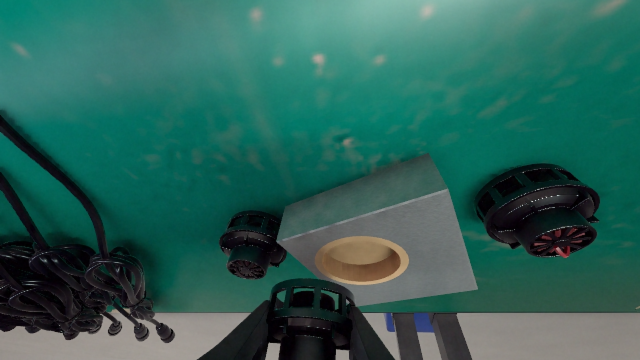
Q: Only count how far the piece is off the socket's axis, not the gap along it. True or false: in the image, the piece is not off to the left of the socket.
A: False
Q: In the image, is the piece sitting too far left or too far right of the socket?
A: Left
